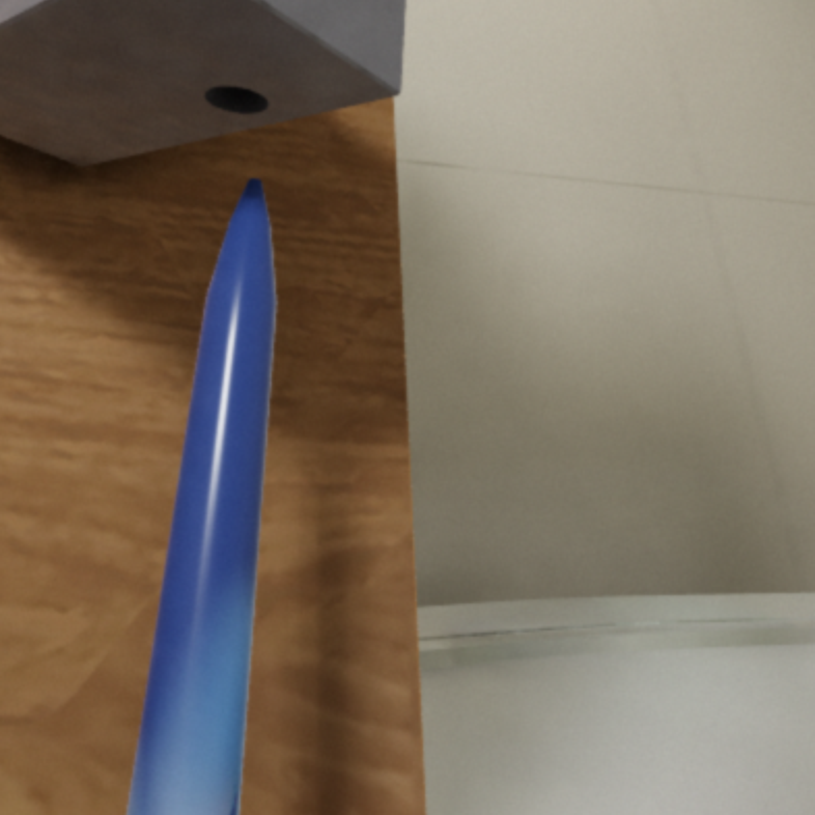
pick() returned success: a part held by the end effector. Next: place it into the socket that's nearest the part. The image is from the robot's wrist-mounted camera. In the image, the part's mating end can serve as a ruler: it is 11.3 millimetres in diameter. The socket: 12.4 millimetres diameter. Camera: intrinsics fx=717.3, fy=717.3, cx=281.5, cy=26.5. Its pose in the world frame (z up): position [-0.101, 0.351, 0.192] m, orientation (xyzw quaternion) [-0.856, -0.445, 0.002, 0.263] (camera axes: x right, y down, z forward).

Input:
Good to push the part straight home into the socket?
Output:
No. Tilt the part's tail end 11° to the far side, pivoting on its leading end. Shift the part 6 mm left and 3 mm to the far side. Then slide it straight in.

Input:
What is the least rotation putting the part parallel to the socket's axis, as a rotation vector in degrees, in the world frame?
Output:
[8, 8, 0]

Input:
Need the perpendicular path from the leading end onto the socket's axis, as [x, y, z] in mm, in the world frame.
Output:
[-3.8, -3.6, -3.9]
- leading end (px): (254, 181)
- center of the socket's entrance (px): (236, 100)
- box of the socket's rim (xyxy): [204, 86, 268, 113]
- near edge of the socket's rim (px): (238, 87)
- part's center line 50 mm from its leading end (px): (215, 525)
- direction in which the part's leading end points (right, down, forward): [0.08, -0.76, 0.65]
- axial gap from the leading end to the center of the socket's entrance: 16 mm
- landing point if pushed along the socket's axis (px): (267, 98)
